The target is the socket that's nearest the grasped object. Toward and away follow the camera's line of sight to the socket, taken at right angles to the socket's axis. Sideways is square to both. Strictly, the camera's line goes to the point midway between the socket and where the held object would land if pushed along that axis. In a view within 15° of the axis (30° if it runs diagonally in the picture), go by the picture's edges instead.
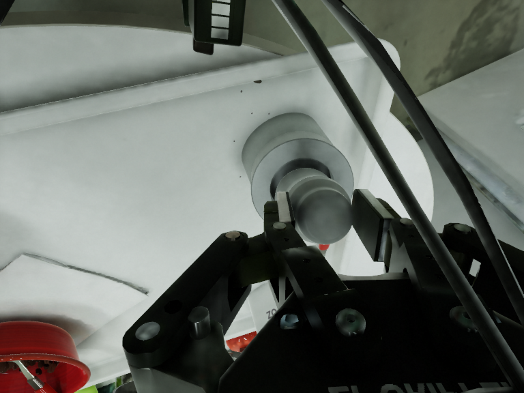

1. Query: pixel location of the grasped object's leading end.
(305, 198)
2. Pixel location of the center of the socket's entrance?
(302, 189)
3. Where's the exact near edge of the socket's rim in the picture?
(290, 160)
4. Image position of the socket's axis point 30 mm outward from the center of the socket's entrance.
(309, 206)
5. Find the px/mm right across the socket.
1.4
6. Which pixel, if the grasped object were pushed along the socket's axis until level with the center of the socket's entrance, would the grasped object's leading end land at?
(303, 194)
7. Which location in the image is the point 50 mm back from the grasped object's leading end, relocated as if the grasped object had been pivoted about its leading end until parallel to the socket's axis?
(318, 232)
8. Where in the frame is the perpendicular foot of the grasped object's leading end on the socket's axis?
(304, 193)
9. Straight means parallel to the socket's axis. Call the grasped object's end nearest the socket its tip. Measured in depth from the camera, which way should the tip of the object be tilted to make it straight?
Toward the camera
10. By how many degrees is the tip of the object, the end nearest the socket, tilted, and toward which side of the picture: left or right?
5° to the left
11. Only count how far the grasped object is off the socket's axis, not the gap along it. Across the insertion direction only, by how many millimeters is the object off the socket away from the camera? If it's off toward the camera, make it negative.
+4 mm
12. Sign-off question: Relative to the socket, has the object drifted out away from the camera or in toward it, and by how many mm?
Out away from the camera, 4 mm
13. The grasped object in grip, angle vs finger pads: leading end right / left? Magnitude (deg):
left, 1 deg
